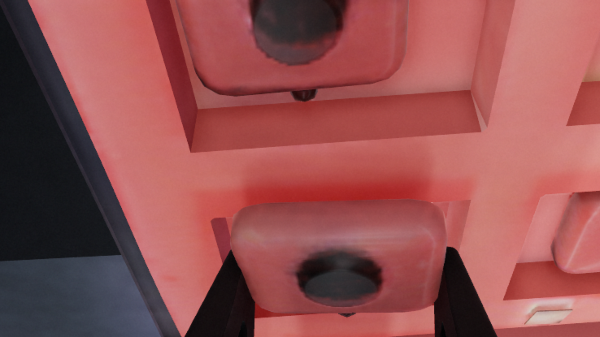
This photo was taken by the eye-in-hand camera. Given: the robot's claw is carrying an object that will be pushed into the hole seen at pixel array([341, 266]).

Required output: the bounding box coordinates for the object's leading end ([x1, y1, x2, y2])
[225, 193, 448, 284]
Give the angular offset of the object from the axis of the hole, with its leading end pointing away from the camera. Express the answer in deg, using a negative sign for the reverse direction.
-5
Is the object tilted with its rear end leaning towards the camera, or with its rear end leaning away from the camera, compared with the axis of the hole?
Away
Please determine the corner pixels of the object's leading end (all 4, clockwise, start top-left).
(225, 200), (448, 193), (437, 281), (258, 284)
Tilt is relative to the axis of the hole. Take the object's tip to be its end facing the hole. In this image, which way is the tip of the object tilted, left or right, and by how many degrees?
Right, 6 degrees
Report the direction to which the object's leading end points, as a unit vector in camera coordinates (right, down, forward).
[0.03, -0.85, 0.53]
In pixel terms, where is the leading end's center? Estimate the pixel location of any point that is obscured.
(341, 244)
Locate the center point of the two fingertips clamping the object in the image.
(343, 260)
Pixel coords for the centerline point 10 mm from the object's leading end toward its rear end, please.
(340, 287)
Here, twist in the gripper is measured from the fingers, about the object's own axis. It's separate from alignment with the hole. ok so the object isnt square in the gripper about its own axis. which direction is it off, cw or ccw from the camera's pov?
ccw
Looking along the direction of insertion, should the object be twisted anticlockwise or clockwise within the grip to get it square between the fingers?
clockwise
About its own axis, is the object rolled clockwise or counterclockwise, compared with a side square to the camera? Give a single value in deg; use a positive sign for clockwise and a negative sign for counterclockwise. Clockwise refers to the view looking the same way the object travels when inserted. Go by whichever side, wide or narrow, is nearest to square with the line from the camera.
-5
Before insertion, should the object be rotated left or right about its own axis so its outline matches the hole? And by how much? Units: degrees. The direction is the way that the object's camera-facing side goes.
Right, 4°
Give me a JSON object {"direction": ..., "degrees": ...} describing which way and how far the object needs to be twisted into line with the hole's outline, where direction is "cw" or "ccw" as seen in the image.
{"direction": "cw", "degrees": 4}
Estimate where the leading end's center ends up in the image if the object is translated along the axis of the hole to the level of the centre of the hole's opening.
(335, 185)
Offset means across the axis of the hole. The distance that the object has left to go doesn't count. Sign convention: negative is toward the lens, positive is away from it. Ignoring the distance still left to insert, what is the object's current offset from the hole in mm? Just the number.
-32.2
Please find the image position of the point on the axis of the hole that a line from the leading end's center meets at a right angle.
(347, 320)
